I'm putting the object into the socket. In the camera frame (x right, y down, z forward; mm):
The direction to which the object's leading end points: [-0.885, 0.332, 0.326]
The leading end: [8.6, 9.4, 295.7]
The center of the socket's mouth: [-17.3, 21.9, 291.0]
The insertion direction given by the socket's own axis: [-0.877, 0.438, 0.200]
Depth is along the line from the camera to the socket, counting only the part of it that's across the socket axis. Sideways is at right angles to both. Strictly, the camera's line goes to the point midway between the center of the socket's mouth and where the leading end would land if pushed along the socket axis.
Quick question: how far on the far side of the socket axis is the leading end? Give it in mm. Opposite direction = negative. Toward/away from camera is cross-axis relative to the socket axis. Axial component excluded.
10
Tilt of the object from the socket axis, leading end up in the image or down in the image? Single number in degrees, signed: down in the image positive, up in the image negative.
-6.0
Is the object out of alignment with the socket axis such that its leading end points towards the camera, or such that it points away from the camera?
away
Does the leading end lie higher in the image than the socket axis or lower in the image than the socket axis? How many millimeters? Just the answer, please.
0 mm
